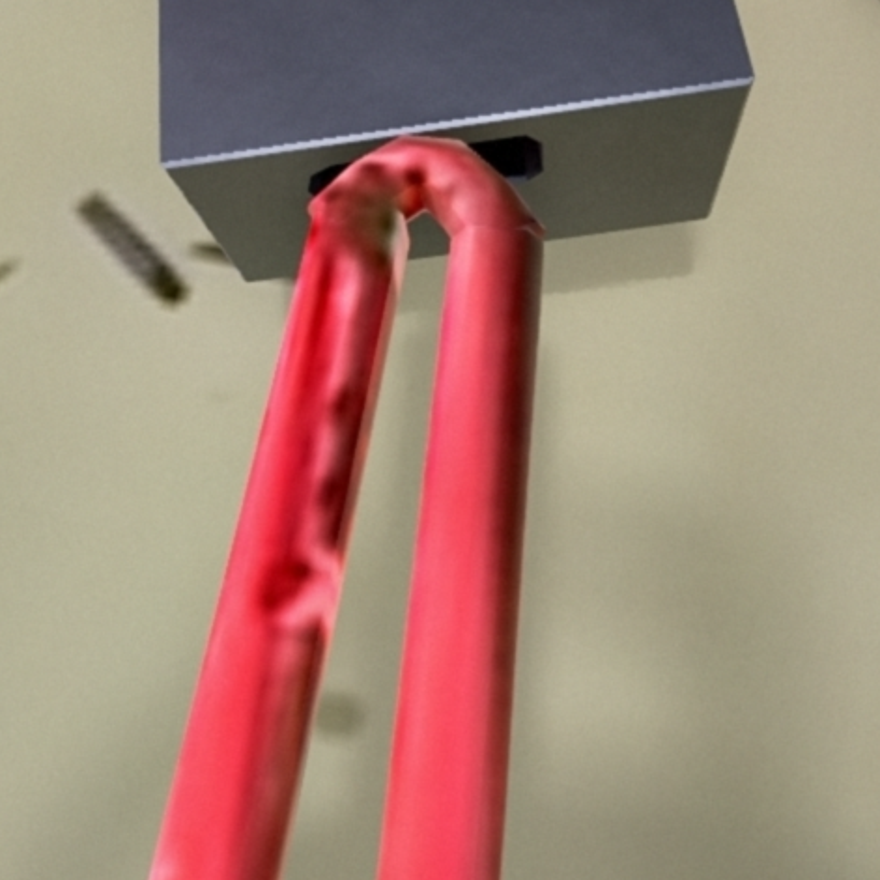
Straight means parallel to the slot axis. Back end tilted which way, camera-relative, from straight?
Toward the camera.
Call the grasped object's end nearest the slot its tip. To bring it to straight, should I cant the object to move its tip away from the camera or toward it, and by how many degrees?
Tip toward the camera, 5°
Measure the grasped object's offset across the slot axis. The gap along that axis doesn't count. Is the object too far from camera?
No
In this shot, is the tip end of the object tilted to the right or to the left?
It's tilted to the right.
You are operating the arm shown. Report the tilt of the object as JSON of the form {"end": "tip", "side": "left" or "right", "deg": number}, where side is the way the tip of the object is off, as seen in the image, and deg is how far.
{"end": "tip", "side": "right", "deg": 14}
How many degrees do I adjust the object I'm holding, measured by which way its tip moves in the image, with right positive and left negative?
-14°
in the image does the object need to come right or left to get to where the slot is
left
